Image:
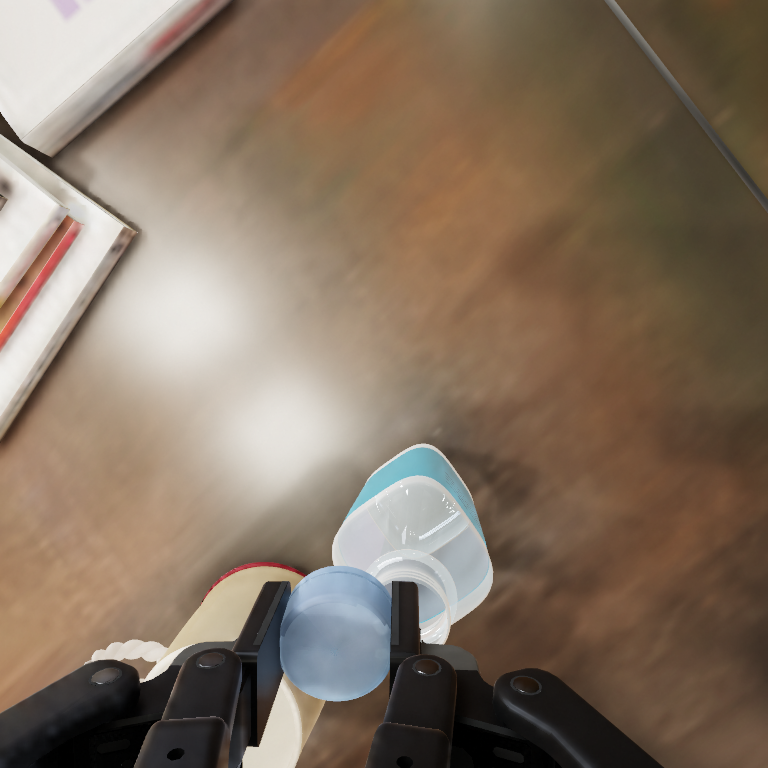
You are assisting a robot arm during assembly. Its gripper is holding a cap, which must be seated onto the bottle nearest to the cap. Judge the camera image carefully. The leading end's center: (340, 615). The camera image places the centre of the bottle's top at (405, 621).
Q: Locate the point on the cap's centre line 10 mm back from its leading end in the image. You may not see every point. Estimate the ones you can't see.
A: (337, 637)
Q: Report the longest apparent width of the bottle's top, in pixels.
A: 92
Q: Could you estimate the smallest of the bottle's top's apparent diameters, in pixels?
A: 87
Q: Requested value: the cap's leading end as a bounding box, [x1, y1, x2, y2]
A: [286, 564, 395, 665]
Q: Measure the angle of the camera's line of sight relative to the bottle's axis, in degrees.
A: 25
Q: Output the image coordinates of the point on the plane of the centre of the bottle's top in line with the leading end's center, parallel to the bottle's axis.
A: (346, 600)
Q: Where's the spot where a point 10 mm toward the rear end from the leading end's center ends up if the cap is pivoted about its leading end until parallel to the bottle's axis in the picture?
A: (334, 632)
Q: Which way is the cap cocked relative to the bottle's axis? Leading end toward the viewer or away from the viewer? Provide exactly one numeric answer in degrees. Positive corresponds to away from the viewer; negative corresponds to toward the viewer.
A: -6
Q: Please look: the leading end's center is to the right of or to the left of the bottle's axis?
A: left
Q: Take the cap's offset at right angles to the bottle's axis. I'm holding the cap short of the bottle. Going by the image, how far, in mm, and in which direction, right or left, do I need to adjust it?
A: 18.5 mm, right
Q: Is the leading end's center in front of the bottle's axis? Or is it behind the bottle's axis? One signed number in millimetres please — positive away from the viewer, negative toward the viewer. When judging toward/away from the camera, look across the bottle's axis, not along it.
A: -1.7
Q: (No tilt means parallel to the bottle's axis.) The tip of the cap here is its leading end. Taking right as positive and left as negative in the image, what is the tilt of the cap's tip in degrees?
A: -6°
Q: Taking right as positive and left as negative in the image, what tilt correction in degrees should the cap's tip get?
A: 6°
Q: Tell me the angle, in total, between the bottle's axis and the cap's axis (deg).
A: 8
